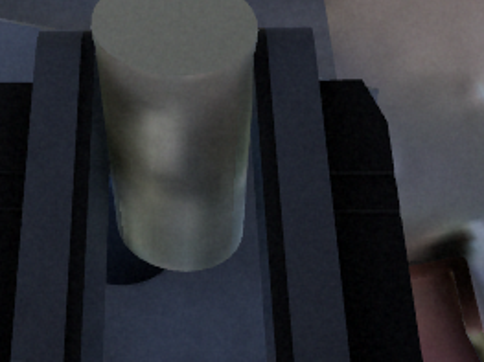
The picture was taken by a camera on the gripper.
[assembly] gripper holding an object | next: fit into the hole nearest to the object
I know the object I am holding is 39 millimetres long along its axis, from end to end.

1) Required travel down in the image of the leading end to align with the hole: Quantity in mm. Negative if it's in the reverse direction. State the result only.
-2.8
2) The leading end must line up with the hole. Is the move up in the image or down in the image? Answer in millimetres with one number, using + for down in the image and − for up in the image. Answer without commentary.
-2.8
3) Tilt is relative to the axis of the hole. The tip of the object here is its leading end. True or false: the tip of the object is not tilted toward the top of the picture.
True
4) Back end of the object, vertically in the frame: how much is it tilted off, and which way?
28°, up
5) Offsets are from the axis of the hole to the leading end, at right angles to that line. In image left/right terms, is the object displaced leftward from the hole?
No
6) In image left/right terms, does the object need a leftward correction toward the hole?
Yes
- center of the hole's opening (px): (116, 226)
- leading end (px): (179, 225)
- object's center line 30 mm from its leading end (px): (176, 76)
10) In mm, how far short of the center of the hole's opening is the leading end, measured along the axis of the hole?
Can't tell exactly when looking along the axis: about 26 to 48 mm. A side view would help.
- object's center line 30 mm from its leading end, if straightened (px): (177, 202)
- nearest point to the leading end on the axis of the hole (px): (101, 203)
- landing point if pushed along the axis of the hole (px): (181, 244)
